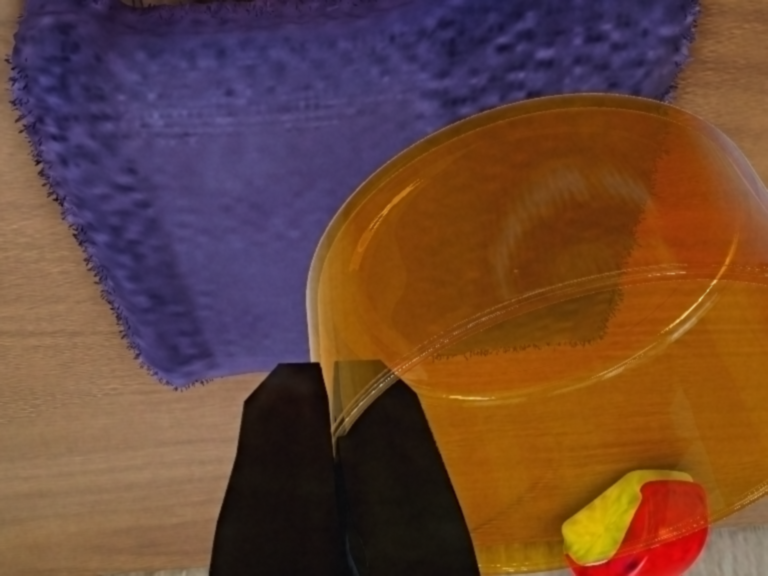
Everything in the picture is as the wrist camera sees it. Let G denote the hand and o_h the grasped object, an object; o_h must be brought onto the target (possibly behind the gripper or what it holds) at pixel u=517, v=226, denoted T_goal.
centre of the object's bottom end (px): (529, 268)
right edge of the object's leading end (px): (749, 199)
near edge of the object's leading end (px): (480, 106)
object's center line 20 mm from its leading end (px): (559, 357)
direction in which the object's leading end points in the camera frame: [-0.15, -0.75, 0.64]
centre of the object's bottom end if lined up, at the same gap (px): (527, 263)
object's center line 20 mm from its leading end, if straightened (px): (557, 363)
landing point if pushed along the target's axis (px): (518, 231)
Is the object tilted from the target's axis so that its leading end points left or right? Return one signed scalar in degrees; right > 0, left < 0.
-1.6
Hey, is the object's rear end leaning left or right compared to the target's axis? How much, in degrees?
1.6 degrees right
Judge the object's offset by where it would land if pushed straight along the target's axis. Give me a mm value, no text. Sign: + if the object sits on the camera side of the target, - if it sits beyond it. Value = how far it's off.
-2
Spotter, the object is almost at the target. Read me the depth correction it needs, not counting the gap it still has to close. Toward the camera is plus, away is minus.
+2 mm
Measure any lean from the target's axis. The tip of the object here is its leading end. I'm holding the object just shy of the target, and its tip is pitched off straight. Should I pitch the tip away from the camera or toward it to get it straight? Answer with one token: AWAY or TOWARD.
TOWARD
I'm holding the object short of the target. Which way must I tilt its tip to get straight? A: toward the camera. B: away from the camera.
A
